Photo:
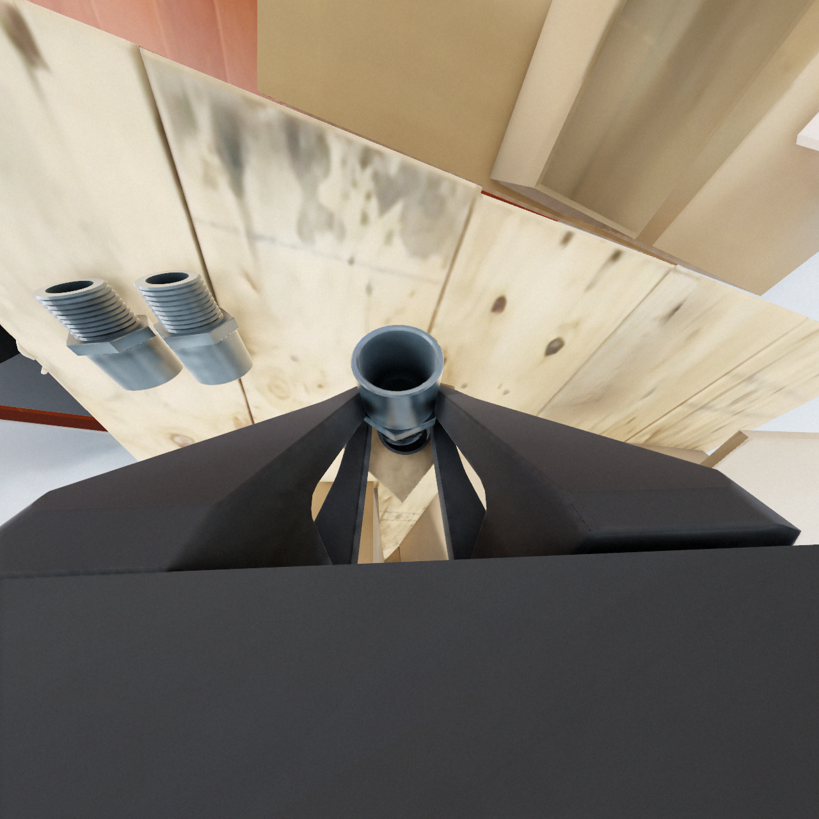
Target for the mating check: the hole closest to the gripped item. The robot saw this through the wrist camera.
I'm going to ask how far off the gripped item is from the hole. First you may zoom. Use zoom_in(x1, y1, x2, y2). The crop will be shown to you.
zoom_in(300, 340, 470, 510)
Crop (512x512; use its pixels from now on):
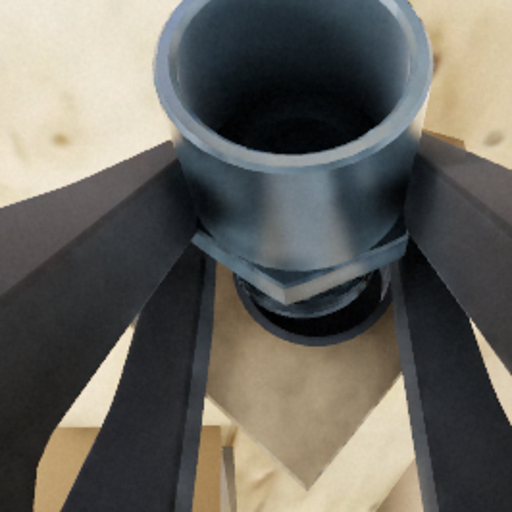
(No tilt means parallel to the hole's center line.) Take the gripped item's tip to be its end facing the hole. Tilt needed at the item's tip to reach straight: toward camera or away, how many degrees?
Away, 9.3°
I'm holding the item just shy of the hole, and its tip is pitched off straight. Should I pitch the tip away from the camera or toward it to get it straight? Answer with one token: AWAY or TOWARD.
AWAY
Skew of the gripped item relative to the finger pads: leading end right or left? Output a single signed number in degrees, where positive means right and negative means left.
0.5
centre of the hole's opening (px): (316, 261)
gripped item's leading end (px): (304, 251)
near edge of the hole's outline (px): (317, 337)
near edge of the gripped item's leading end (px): (304, 320)
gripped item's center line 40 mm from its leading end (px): (294, 67)
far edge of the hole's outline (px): (315, 191)
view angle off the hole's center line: 15.2 degrees
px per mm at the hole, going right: 6.7
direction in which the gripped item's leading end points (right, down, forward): [-0.01, 0.48, 0.88]
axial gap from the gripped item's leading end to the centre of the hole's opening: 5 mm
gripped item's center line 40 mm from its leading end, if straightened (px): (299, 128)
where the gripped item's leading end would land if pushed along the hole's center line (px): (304, 261)
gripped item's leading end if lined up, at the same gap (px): (316, 251)
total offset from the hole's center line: 2 mm
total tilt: 9.4 degrees
